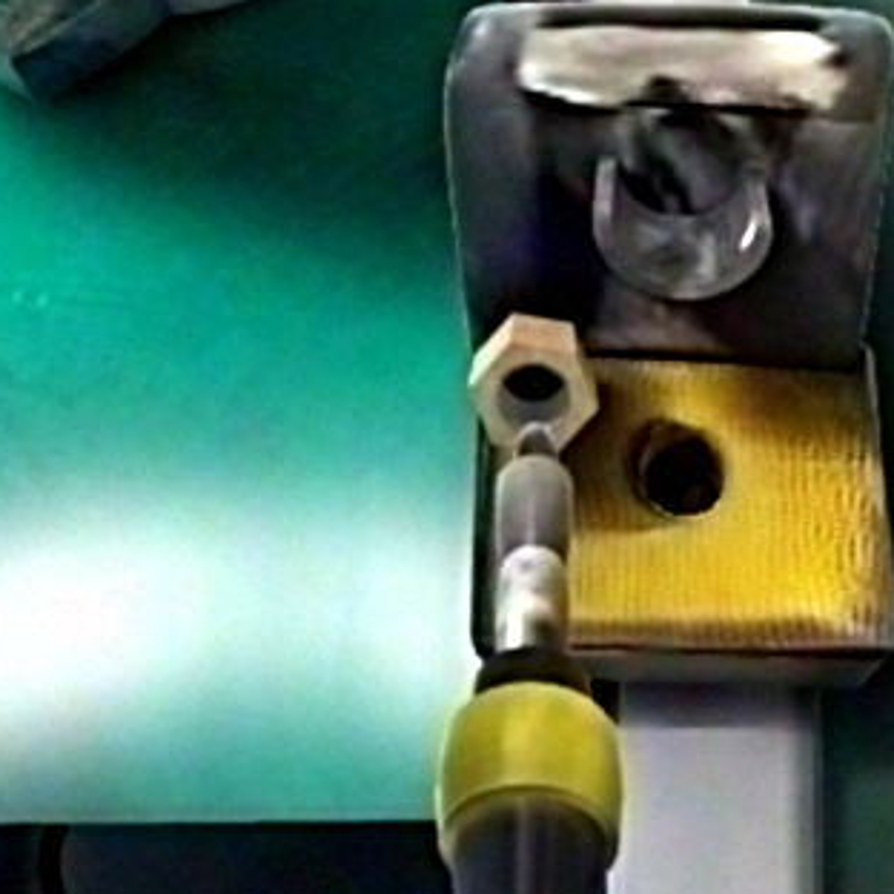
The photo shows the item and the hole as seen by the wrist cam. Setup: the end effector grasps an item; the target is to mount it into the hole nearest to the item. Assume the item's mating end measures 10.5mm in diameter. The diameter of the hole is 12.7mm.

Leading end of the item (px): x=535, y=427
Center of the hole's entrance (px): x=533, y=398
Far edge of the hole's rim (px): x=533, y=433
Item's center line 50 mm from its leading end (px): x=532, y=635
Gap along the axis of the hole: 26.5 mm
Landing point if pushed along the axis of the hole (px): x=536, y=384
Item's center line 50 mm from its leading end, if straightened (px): x=533, y=549
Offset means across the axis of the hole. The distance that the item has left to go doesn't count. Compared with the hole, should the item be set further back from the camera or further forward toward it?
Further back
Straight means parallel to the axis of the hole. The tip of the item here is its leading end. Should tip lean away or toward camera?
away
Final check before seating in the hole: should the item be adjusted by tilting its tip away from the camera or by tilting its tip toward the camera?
It should be adjusted by tilting its tip 14° away from the camera.
